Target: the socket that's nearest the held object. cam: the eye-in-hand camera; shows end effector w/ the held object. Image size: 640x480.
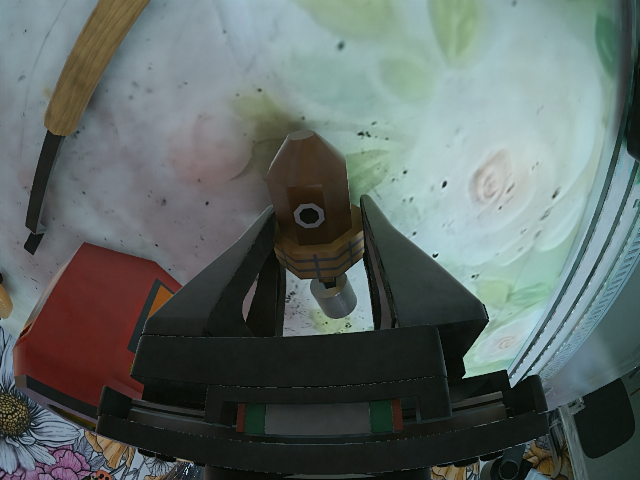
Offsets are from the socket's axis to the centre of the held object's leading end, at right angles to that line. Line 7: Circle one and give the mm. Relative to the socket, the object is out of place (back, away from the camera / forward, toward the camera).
Back, away from the camera, 2 mm
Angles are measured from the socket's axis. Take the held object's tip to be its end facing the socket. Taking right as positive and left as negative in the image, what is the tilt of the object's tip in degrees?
-12°
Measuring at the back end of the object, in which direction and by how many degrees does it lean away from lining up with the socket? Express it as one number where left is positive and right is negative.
-12°
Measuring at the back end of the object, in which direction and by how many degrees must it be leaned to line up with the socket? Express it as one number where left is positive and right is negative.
+12°
